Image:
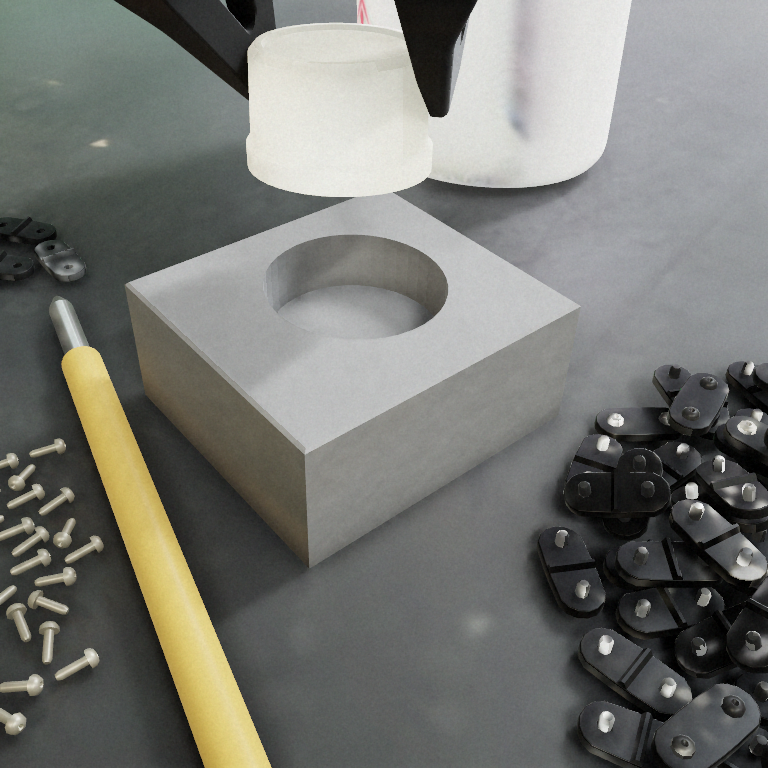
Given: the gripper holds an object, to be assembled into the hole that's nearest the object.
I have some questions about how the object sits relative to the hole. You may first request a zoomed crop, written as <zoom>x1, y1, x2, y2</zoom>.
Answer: <zoom>100, 0, 570, 470</zoom>
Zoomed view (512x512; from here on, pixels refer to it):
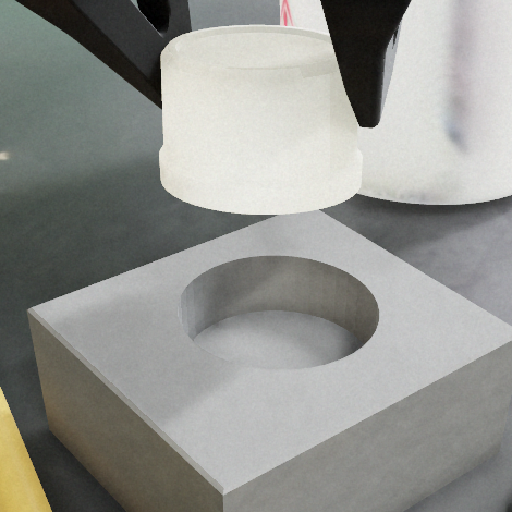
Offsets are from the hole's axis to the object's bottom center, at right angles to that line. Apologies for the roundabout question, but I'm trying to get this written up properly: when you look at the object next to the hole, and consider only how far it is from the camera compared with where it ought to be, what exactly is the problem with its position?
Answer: It's too far from the camera
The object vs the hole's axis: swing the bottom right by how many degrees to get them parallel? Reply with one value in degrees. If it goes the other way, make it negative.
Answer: -1
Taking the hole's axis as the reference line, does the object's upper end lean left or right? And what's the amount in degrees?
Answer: left, 1°
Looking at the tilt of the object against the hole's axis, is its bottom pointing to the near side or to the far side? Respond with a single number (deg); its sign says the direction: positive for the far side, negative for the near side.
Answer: -6
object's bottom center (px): [261, 180]
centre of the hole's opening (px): [278, 308]
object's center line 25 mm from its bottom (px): [258, 49]
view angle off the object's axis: 70°
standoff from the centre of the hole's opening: 29.1 mm
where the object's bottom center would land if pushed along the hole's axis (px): [262, 303]
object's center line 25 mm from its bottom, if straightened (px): [260, 54]
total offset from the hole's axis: 4.1 mm
